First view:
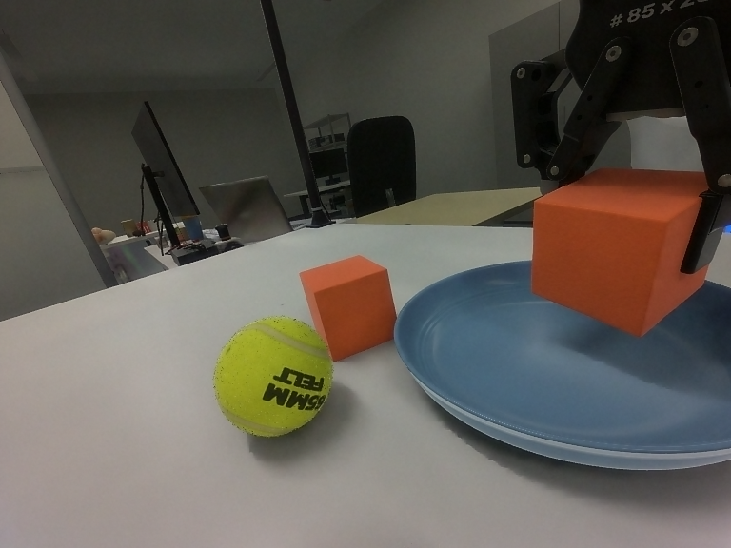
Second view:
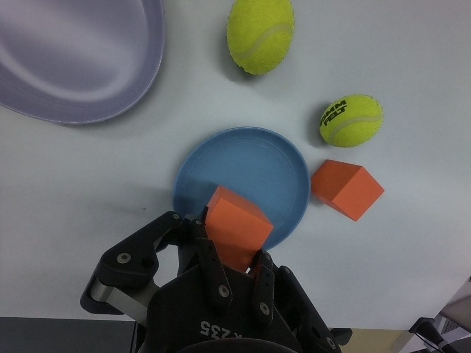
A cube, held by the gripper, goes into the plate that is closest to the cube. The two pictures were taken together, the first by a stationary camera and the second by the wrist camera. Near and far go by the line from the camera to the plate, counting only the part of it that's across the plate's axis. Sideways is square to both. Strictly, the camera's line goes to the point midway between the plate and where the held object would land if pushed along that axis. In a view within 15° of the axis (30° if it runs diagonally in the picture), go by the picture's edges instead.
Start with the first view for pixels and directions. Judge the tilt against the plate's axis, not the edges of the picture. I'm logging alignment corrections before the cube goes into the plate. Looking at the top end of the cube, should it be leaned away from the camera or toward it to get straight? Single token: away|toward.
away
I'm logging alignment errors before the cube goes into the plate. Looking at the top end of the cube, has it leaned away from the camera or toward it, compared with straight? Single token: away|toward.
toward
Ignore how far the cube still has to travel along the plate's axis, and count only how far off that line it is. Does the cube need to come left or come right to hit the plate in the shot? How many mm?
Left, 29 mm
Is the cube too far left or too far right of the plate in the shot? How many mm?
Right, 29 mm
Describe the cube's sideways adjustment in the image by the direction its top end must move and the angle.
Left, 3.2°
